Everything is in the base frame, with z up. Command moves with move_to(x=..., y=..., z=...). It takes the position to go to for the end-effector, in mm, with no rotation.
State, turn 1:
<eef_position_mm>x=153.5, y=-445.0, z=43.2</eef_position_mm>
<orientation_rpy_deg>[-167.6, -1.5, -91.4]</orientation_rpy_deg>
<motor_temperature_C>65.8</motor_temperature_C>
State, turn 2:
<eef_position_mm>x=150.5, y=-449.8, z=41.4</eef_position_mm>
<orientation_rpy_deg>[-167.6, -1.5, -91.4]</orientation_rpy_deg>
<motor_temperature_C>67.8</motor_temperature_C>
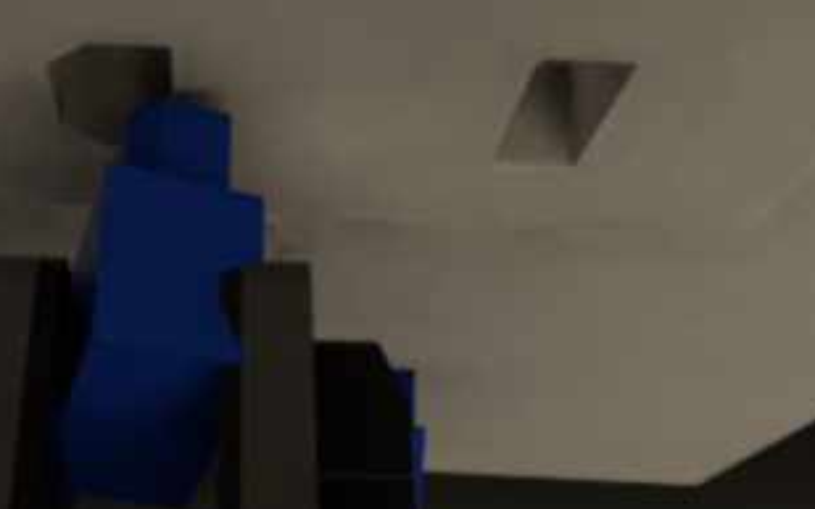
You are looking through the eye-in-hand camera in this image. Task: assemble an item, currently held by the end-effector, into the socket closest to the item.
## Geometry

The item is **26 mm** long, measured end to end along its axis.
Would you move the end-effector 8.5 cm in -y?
move_to(x=150.5, y=-534.8, z=41.4)
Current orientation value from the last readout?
[-167.6, -1.5, -91.4]
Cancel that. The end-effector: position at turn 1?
x=153.5, y=-445.0, z=43.2
